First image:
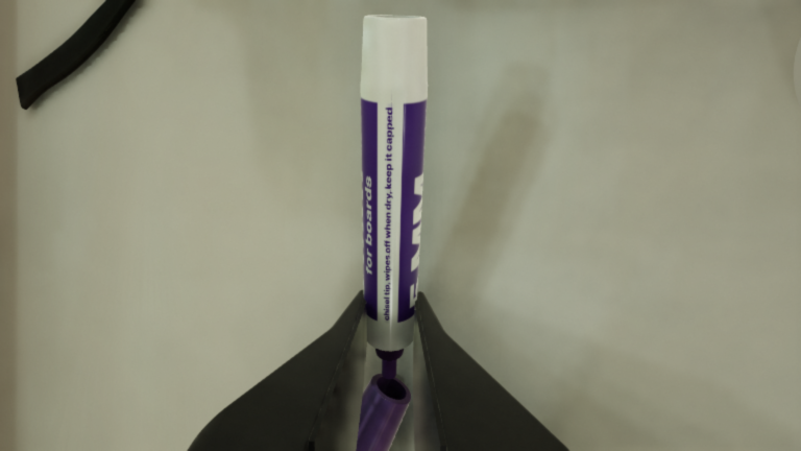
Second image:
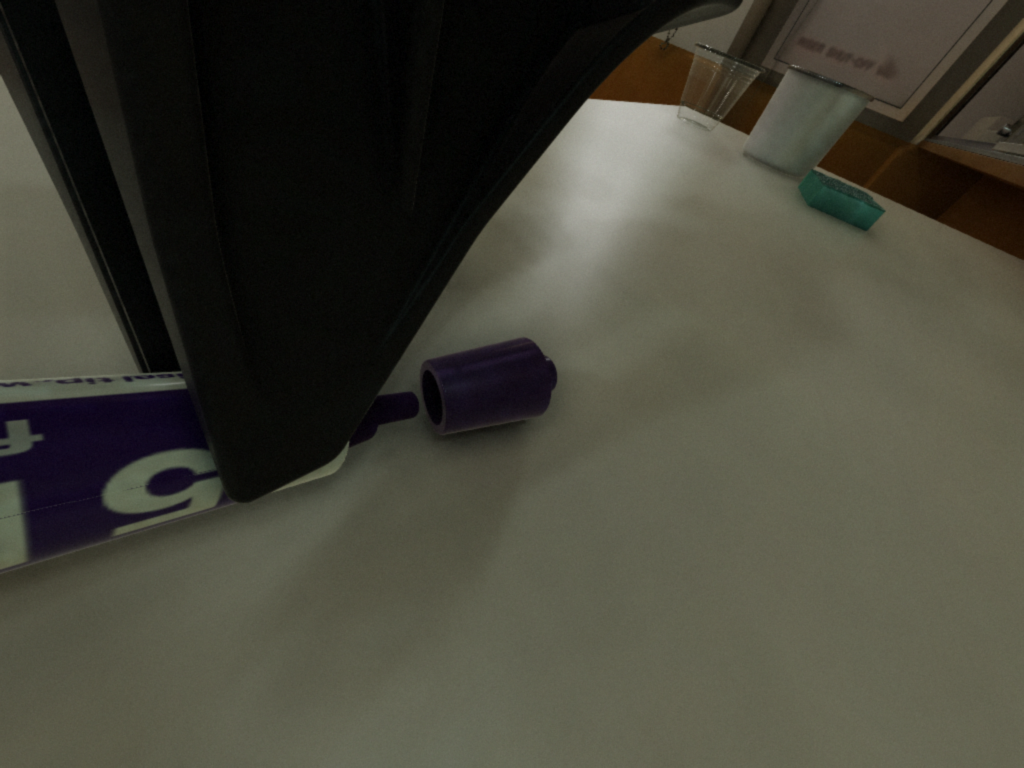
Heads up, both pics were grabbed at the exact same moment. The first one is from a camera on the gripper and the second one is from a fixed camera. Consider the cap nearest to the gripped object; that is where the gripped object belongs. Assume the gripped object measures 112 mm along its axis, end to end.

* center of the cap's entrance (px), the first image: (391, 387)
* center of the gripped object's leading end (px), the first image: (389, 378)
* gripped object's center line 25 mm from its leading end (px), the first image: (390, 319)
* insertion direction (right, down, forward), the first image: [-0.41, 0.88, 0.24]
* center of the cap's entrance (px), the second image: (431, 397)
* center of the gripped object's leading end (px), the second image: (418, 403)
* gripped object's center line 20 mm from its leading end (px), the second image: (313, 421)
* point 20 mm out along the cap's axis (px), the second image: (321, 420)
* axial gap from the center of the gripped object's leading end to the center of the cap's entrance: 4 mm
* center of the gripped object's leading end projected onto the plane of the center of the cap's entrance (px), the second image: (436, 399)
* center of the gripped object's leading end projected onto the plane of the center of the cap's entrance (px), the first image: (384, 386)
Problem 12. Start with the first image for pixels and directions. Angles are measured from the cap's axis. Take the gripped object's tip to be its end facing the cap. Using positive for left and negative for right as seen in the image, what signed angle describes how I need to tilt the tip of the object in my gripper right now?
19°
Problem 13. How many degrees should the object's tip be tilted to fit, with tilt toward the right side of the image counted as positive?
-19°
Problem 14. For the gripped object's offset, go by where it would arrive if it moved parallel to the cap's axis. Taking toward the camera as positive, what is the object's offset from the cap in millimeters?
1 mm
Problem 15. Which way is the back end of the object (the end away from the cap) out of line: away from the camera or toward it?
Toward it
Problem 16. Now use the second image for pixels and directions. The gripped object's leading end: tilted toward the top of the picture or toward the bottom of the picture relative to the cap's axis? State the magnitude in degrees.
down, 2°
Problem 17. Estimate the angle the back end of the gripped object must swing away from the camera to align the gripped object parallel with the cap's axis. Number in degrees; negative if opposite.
26
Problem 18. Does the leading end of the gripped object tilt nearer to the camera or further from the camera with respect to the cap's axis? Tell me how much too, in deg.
further, 26°
